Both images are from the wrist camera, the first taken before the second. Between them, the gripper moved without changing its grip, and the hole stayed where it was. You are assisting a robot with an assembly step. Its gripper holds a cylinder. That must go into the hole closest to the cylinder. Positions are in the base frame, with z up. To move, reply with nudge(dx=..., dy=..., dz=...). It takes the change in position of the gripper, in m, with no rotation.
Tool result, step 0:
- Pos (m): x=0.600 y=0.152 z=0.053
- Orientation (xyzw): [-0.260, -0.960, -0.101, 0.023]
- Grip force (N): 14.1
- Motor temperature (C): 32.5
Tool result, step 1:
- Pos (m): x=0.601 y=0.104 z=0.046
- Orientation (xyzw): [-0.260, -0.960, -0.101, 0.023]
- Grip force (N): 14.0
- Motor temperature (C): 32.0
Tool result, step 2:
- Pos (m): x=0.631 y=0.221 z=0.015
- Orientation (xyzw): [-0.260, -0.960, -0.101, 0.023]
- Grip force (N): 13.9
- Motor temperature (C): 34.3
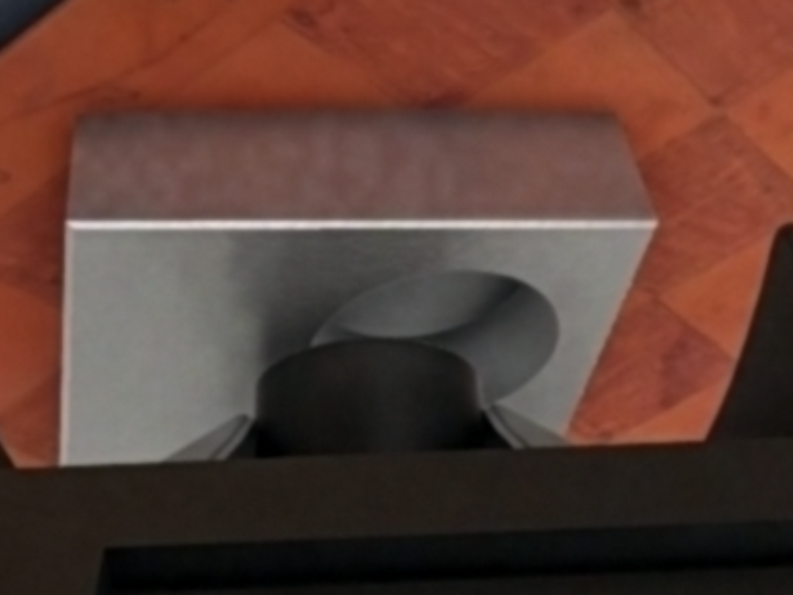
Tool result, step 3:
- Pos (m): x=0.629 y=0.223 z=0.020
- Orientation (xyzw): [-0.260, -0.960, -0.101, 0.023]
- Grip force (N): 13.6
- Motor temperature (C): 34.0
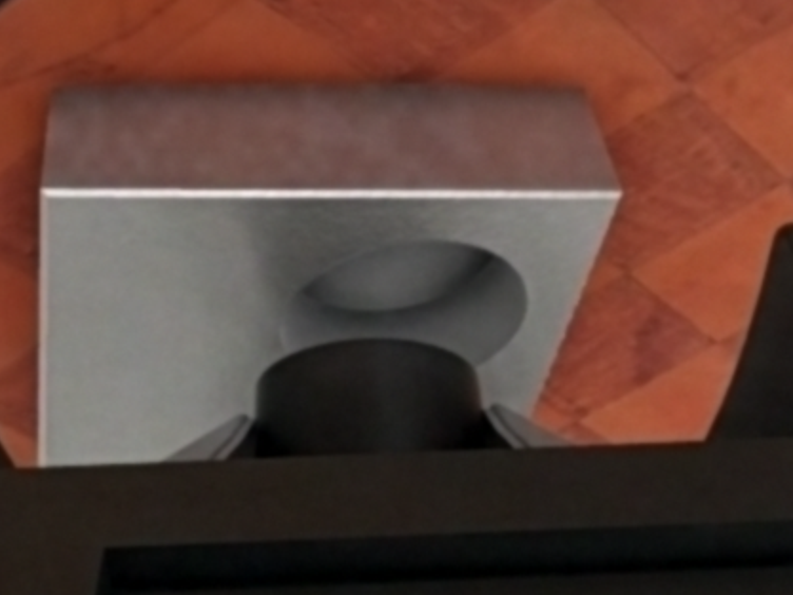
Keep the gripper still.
nudge(dx=0.000, dy=0.000, dz=0.000)
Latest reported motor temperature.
34.0 C
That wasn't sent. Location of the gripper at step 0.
x=0.600 y=0.152 z=0.053
